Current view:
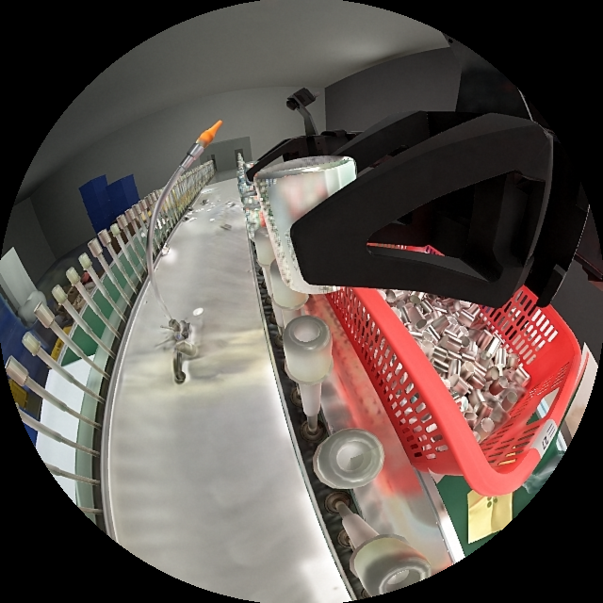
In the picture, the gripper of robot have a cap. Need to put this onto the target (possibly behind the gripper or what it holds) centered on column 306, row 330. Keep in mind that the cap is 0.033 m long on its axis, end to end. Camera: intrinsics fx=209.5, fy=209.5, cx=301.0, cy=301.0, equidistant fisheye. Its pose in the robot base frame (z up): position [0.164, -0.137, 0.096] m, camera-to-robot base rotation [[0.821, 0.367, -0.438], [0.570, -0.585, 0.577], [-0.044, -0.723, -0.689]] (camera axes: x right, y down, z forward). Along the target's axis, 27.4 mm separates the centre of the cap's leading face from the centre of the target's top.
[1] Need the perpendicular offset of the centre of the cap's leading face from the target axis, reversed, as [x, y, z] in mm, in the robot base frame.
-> [-2.6, -5.4, 0.0]
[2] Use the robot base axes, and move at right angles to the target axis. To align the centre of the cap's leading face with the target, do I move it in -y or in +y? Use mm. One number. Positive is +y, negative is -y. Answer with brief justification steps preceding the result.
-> Move right ≈ -5.1 mm, along [0.84, 0.54, 0.00]
Move away from the camera ≈ -3.2 mm, along [-0.54, 0.84, 0.00]
y: -5.1 × 0.54 + -3.2 × 0.84 = -5.4 mm
Answer: -5.4
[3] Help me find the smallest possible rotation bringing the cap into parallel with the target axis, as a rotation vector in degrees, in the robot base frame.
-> [-4, 7, 0]
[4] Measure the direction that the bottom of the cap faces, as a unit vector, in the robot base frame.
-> [0.12, 0.06, -0.99]
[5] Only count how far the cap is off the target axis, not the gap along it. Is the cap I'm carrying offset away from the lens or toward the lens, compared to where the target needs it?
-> It's offset away from the lens.
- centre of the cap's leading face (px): (321, 267)
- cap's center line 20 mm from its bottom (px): (311, 206)
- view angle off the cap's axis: 56°
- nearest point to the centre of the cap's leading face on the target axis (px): (304, 273)
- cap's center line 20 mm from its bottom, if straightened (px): (321, 205)
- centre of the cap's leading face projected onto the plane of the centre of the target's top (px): (319, 324)
